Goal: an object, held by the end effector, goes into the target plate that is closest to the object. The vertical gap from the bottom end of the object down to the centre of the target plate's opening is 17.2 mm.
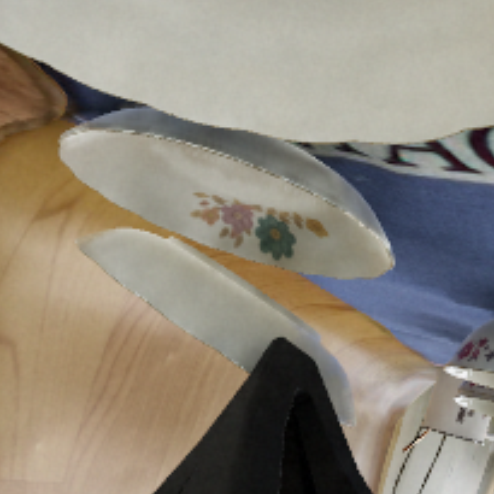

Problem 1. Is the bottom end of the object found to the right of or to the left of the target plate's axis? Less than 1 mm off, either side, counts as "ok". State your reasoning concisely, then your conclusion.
Leading end at [245, 288], target plate at [221, 216]
Gap along the axis ≈ 17.2 mm
Pushed straight in, it lands at [261, 242]
Its miss has a component of 46.4 px right
Scale that way ≈ 2.96 px/mm
Offset = 46.4 / 2.96 = 15.7 mm
=> right

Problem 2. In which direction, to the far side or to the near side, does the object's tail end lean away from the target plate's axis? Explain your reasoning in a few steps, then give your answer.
If it were straight, the object would be seen about 83° from end-on
It's seen about 87° from end-on
Its tail end leans 87 - 83 = 4° to the far side, so its leading end points to the near side
=> far side
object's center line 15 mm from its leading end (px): [221, 324]
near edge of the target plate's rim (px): [230, 158]
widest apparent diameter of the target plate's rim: 342 px
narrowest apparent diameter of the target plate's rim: 87 px
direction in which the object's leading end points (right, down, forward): [0.54, -0.82, 0.15]
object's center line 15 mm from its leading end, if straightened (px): [231, 329]
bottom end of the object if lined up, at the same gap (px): [202, 266]
